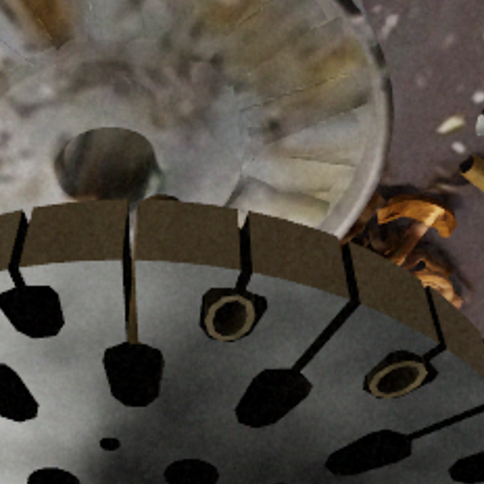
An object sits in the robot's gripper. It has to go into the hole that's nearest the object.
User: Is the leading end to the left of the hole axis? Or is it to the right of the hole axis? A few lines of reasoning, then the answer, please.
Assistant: Leading end at x=161, y=215, hole at x=109, y=169
Gap along the axis ≈ 6.0 mm
Pushed straight in, it lands at x=160, y=197
Its miss has a component of 48.7 px to the right
Scale that way ≈ 4.11 px/mm
Offset = 48.7 / 4.11 = 11.8 mm
Answer: right
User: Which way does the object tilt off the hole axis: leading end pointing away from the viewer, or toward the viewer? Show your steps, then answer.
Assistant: If it were straight, the object would be seen about 47° from end-on
It's seen about 38° from end-on
Its tail end leans 47 - 38 = 9° toward the viewer, so its leading end points away from the viewer
Answer: away
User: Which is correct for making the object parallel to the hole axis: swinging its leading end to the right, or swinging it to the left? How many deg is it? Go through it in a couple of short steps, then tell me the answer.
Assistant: Leading end at x=161, y=215
50 mm back along its center line: x=153, y=367
If it were straight, that would be at x=178, y=390
The difference has a component of 24.4 px to the left
At about 4.88 px/mm, that's 24.4 / 4.88 = 5.0 mm
Its tail end leans asin(5.0 / 50) = 6° that way, so its leading end points to the right
Answer: left, 6 deg
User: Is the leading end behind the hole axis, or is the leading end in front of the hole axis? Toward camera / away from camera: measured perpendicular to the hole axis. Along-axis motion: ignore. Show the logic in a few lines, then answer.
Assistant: Leading end at x=161, y=215, hole at x=109, y=169
Gap along the axis ≈ 6.0 mm
Pushed straight in, it lands at x=160, y=197
Its miss has a component of 32.3 px away from the viewer
Scale that way ≈ 2.95 px/mm
Offset = 32.3 / 2.95 = 10.9 mm
Answer: behind
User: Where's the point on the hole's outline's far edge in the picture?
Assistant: x=113, y=206
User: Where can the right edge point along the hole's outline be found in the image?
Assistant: x=162, y=165
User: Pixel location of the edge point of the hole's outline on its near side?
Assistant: x=105, y=128
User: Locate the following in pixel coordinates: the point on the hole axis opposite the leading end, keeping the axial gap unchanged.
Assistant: x=110, y=187
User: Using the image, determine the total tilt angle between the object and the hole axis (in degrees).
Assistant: 11 deg
